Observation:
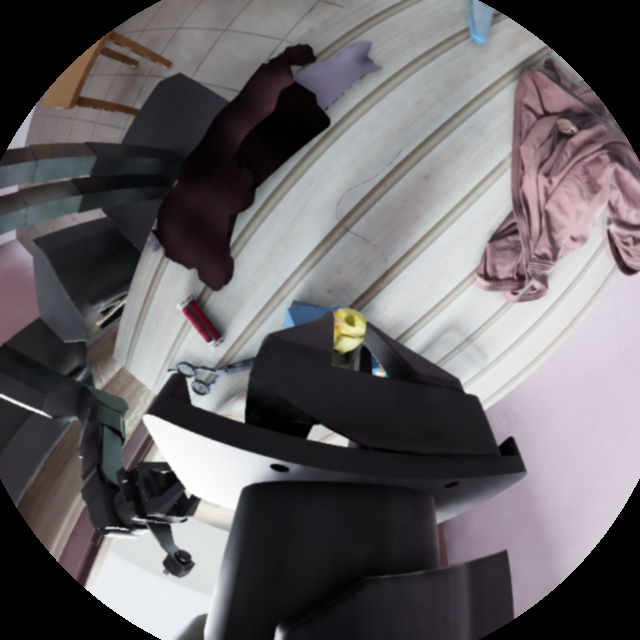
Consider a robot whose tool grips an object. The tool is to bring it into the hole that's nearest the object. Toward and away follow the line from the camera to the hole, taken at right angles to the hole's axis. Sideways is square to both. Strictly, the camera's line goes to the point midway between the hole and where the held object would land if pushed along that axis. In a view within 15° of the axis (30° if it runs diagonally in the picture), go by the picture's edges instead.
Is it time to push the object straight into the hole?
No. Tilt the object's tail end 3.3° farther from the camera, pivoting on its leading end. Then push it straight in.

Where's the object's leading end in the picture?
(337, 345)

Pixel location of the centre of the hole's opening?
(335, 347)

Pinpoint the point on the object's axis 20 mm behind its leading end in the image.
(349, 324)

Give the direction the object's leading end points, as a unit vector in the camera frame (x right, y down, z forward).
[-0.29, 0.66, 0.70]

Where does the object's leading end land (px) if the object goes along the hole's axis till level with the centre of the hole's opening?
(336, 348)

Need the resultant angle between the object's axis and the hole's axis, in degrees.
3.4°
